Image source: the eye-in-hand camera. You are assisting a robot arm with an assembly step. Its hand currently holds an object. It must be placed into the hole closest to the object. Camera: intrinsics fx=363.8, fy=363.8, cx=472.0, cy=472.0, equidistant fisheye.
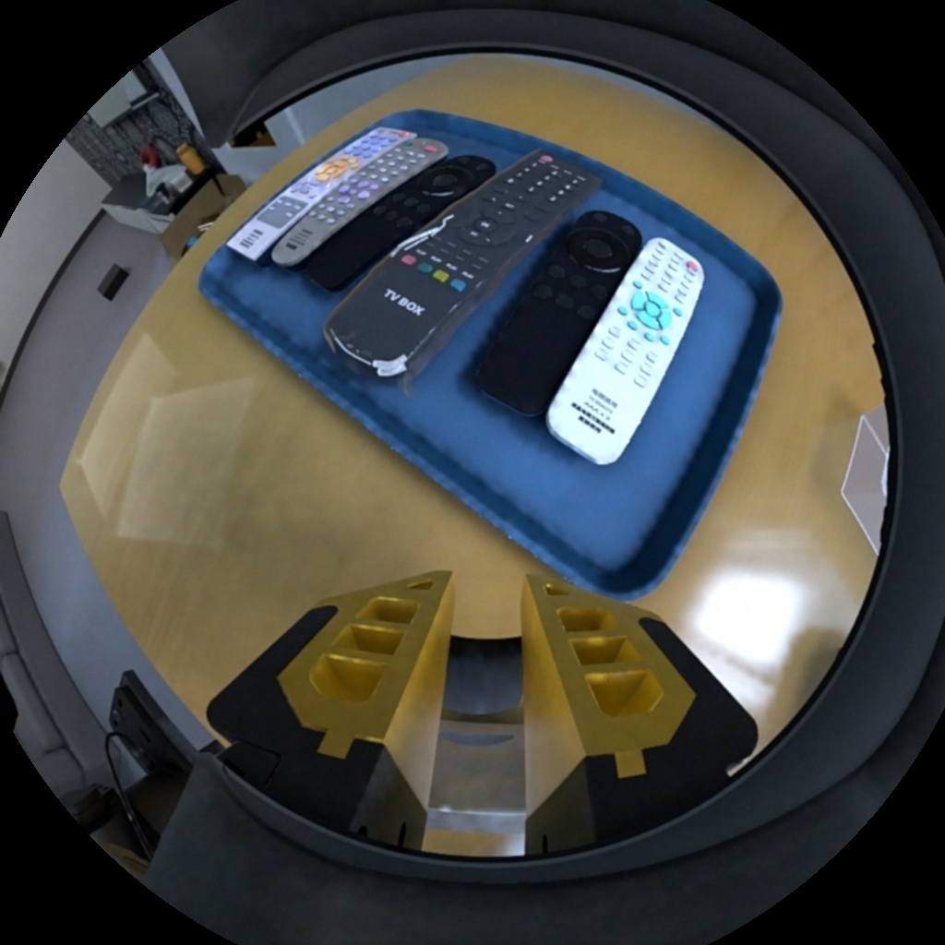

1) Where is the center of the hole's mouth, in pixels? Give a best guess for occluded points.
[472, 739]

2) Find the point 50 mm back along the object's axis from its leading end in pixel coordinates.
[476, 651]

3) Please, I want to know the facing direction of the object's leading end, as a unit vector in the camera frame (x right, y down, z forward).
[-0.02, 0.83, 0.55]

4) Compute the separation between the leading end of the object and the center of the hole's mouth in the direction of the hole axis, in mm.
24 mm

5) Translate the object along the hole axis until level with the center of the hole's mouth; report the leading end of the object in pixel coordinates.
[471, 735]

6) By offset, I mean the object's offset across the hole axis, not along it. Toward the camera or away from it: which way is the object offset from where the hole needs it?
Away

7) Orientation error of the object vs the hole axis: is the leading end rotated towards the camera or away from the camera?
away
